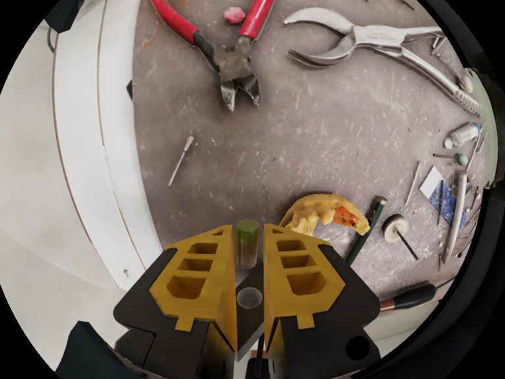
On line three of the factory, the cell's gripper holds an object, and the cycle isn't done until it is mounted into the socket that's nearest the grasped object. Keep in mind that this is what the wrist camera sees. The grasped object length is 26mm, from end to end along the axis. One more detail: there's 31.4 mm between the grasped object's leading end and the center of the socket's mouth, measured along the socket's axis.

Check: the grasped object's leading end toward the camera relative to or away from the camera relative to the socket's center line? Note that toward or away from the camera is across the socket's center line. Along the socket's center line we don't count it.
Away

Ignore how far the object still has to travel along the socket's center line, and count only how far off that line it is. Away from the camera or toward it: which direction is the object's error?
Away from the camera.

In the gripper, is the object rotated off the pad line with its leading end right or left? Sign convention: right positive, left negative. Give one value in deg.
-3

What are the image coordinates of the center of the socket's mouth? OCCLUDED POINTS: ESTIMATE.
x=249, y=297

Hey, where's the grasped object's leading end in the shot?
x=246, y=262

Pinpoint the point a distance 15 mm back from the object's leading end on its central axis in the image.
x=247, y=242

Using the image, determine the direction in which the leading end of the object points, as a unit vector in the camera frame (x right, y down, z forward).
[-0.04, 0.92, 0.39]

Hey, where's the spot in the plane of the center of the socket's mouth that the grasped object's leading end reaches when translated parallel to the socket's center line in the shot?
x=245, y=291

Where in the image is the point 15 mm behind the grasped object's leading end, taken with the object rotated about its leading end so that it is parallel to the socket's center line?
x=247, y=242

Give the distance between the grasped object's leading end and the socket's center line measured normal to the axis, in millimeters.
5.5
